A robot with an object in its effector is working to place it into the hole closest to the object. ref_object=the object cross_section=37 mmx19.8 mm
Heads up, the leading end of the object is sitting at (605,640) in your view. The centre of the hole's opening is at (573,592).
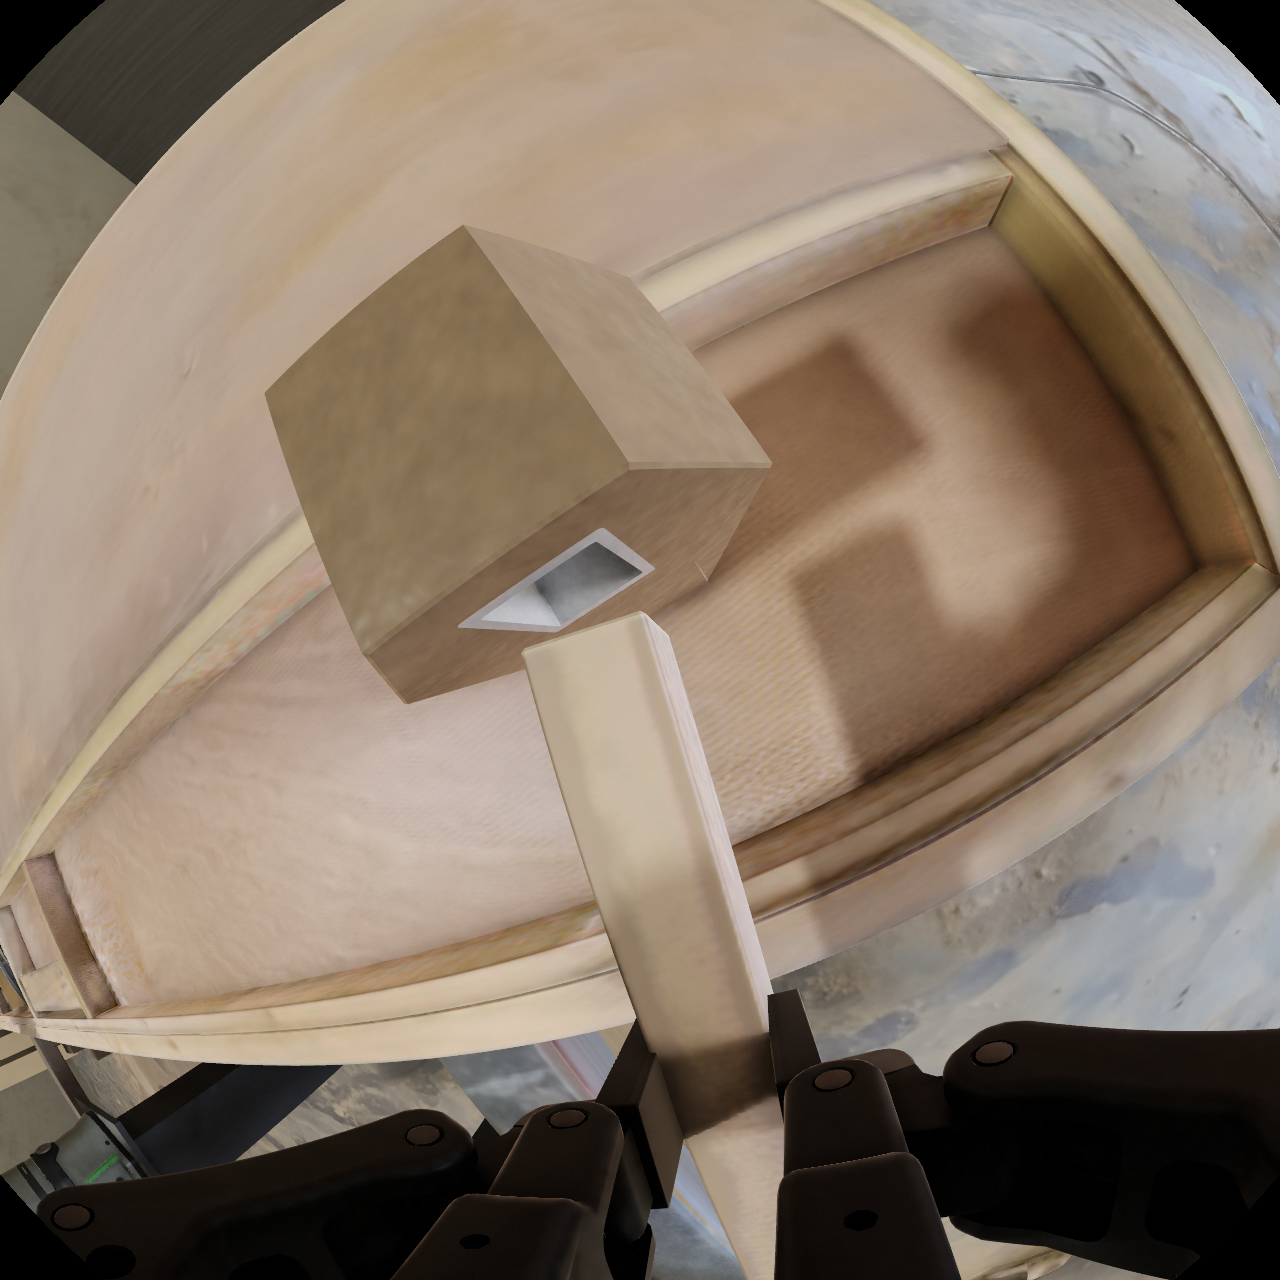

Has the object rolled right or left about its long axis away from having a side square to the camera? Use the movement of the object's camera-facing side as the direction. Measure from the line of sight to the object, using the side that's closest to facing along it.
Left
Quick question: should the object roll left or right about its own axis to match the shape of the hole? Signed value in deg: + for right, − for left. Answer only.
-4
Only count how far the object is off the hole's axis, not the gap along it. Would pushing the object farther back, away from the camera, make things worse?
No
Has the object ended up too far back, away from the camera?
No
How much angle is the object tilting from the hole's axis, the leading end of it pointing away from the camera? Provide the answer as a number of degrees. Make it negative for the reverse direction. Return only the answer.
1
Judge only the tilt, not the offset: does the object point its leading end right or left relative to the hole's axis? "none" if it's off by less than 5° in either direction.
Right
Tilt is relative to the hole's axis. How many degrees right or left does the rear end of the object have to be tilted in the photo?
14° right.
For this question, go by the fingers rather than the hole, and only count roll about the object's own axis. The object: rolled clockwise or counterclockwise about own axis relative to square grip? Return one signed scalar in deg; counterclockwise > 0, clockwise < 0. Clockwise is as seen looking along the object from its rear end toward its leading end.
1
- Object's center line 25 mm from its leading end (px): (645,775)
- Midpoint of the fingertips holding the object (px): (726,1047)
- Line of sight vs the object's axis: 82°
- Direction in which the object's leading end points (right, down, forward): [-0.28, -0.95, 0.12]
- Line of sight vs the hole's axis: 77°
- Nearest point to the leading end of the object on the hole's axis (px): (604,643)
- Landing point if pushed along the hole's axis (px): (573,586)
